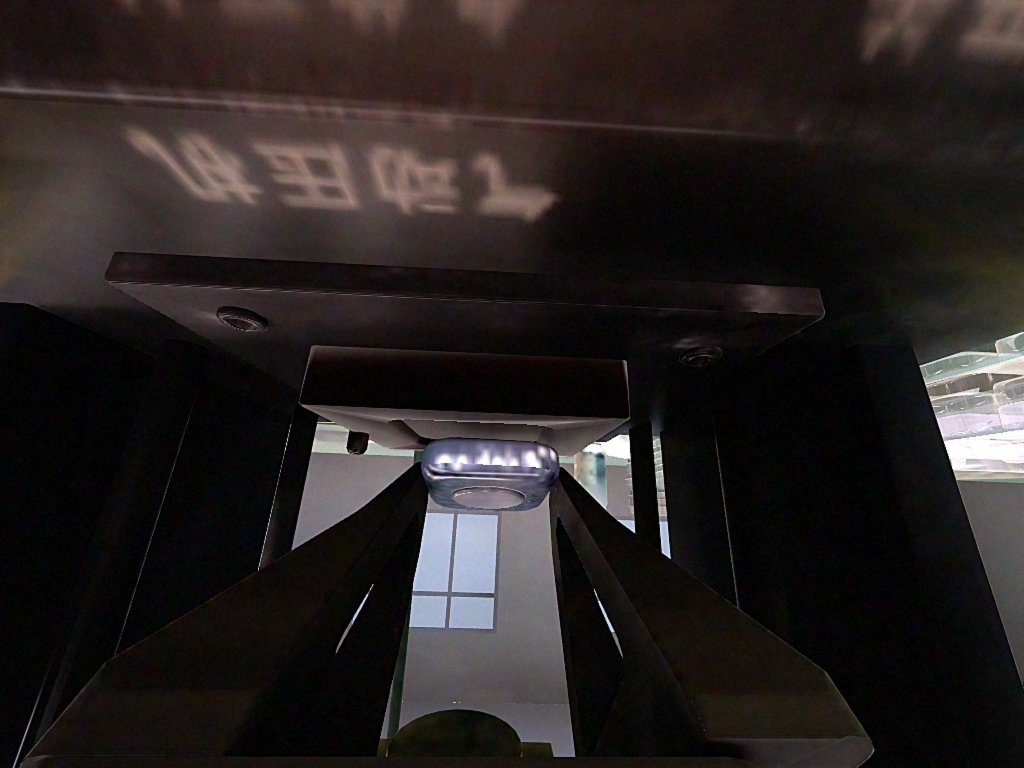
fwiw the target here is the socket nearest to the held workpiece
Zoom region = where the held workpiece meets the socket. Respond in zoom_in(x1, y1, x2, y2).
zoom_in(300, 330, 680, 710)
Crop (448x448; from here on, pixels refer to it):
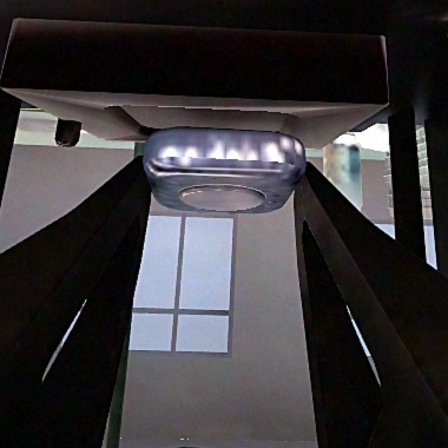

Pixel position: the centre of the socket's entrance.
[206, 127]

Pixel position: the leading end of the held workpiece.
[223, 158]

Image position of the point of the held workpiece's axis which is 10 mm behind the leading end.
[222, 195]

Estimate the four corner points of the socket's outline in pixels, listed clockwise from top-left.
[93, 103], [304, 113], [281, 143], [140, 137]

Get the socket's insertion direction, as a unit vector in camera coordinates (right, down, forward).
[0.04, -0.95, 0.31]

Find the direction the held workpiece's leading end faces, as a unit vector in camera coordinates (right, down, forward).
[0.02, -0.85, 0.52]

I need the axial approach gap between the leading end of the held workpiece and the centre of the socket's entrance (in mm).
8.6 mm

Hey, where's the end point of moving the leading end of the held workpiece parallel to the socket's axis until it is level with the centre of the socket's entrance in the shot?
[225, 126]

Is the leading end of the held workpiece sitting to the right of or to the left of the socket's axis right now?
right

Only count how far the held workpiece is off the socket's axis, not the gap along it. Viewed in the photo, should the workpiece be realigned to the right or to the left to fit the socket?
Left

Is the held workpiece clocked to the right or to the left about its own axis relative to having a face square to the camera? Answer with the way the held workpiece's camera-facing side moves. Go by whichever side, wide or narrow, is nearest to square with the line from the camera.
right

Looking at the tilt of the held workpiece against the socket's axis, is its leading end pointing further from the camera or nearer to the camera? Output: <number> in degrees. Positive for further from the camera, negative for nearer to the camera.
14

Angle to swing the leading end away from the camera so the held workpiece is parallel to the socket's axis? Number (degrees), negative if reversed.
-14
